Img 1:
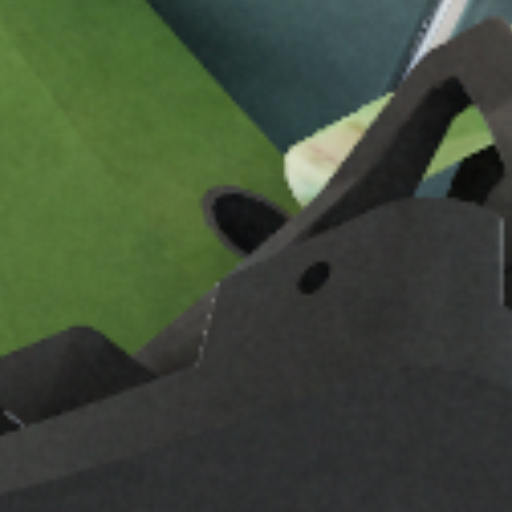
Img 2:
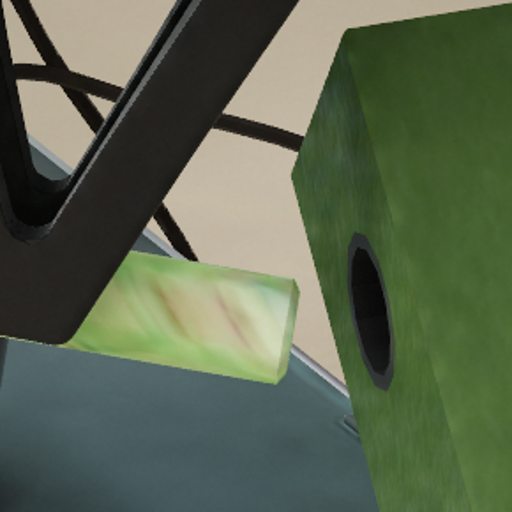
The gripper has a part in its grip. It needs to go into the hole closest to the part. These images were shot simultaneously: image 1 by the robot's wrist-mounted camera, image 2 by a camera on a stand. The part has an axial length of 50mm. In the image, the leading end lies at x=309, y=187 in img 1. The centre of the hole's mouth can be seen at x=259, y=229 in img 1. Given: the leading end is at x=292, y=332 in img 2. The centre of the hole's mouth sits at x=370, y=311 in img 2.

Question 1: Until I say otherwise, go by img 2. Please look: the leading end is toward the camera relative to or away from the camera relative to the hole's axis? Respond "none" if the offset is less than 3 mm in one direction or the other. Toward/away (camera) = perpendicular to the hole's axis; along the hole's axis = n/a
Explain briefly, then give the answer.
Img 2: leading end at x=292, y=332, hole at x=370, y=311
Img 1: leading end at x=309, y=187, hole at x=259, y=229
Let g be the gap along the axis, d the offset away from img 2's camera, and s the offset downward in img 2
s ≈ 1.0 mm
In img 2 it looks 10.4 mm out along the axis: 0.97 g + 0.25 d = 10.4
In img 1 it looks 2.7 mm across the axis (right is positive): 0.74 d - 0.67 s = 2.7
Solving: g = 9.5 mm, d = 4.6 mm
=> away
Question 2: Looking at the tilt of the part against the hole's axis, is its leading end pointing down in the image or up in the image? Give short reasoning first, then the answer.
Leading end at x=292, y=332
20 mm back along its center line: x=140, y=306
If it were straight, that would be at x=143, y=359
The difference has a component of 52.6 px up in the image
At about 7.76 px/mm, that's 52.6 / 7.76 = 6.8 mm
Its rear end leans asin(6.8 / 20) = 20° that way, so its leading end points down in the image
=> down
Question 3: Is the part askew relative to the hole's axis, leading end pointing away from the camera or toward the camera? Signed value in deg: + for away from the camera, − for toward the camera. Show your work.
If it were straight, the part would be seen about 77° from end-on
It's seen about 91° from end-on
Its rear end leans 91 - 77 = 14° away from the camera, so its leading end points toward the camera
=> -14
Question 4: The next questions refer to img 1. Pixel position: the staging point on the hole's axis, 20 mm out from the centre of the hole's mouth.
x=323, y=137
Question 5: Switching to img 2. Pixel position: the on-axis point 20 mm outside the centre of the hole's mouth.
x=221, y=337
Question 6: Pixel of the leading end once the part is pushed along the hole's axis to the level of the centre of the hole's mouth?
x=363, y=320
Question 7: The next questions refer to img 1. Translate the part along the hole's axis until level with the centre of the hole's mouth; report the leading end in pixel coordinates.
x=279, y=229
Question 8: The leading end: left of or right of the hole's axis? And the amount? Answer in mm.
2.6 mm right
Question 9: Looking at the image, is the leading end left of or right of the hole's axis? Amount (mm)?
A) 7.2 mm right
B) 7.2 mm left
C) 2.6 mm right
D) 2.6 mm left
C
